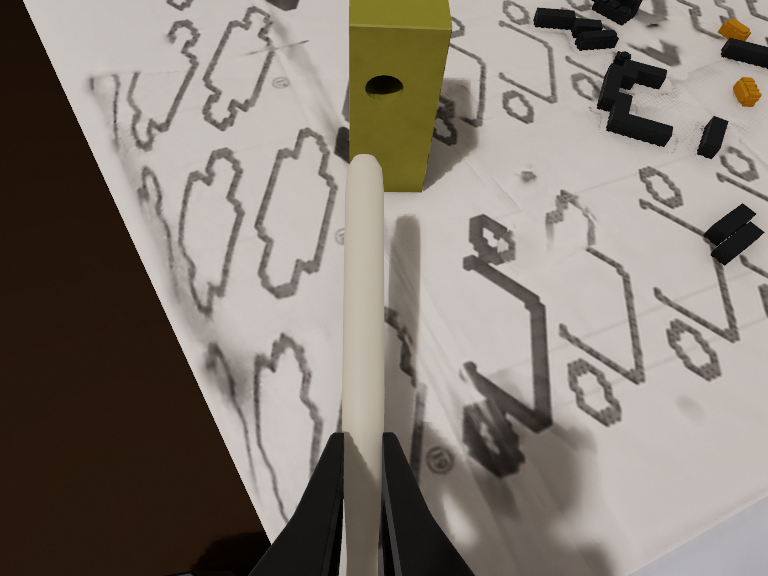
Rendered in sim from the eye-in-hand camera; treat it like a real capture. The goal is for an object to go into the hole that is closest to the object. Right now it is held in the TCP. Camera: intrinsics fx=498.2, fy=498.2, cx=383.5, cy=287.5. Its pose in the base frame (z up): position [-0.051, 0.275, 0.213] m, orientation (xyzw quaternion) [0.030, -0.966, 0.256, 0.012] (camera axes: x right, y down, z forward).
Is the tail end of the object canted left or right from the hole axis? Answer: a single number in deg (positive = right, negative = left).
-1

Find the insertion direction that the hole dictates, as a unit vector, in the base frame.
[0.08, -1.00, 0.00]

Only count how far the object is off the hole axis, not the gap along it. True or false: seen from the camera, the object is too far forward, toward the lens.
False

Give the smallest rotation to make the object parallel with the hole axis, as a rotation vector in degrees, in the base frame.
[13, 1, 0]

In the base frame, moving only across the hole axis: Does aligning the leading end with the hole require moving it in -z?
no

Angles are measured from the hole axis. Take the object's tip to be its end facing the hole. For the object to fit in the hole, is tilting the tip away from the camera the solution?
Yes

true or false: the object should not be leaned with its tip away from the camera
false
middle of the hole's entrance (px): [384, 88]
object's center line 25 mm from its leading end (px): [364, 229]
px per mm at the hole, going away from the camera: 2.4
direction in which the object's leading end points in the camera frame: [-0.01, -0.96, 0.28]
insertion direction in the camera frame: [-0.02, -0.87, 0.49]
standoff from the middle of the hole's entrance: 0.033 m
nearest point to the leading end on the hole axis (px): [386, 156]
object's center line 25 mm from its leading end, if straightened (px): [365, 220]
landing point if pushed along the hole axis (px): [364, 90]
